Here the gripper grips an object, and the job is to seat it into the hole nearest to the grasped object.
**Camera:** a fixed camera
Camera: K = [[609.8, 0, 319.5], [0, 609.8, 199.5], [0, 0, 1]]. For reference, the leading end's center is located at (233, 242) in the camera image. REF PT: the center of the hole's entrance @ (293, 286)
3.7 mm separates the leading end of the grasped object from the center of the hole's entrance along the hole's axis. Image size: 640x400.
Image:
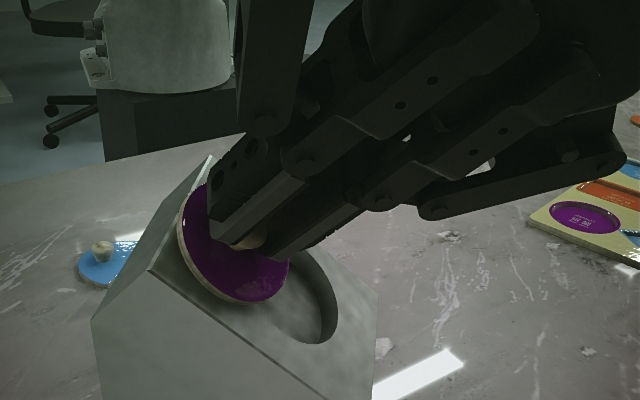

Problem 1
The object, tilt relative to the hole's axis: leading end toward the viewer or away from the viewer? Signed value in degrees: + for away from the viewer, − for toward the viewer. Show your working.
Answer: If it were straight, the object would be seen about 53° from end-on
It's seen about 45° from end-on
Its rear end leans 53 - 45 = 8° toward the viewer, so its leading end points away from the viewer
Final answer: 8
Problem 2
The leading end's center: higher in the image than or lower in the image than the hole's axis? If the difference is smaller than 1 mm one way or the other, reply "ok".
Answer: higher
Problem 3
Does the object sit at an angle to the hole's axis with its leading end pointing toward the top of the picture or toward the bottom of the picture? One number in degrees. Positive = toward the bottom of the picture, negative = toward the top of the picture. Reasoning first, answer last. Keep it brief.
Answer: Leading end at (233, 242)
10 mm back along its center line: (252, 230)
If it were straight, that would be at (252, 226)
The difference has a component of 3.0 px toward the bottom of the picture
At about 3.18 px/mm, that's 3.0 / 3.18 = 0.9 mm
Its rear end leans asin(0.9 / 10) = 5° that way, so its leading end points toward the top of the picture
Final answer: -5
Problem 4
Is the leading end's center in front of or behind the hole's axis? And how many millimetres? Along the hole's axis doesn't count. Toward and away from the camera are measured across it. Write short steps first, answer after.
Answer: Leading end at (233, 242), hole at (293, 286)
Gap along the axis ≈ 3.7 mm
Pushed straight in, it lands at (226, 248)
Its miss has a component of 30.6 px toward the viewer
Scale that way ≈ 1.8 px/mm
Offset = 30.6 / 1.8 = 17.0 mm
Final answer: 17.0 mm in front
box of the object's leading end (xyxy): [176, 184, 282, 305]
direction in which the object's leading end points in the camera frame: [-0.68, 0.43, 0.59]
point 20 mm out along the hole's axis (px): (333, 257)
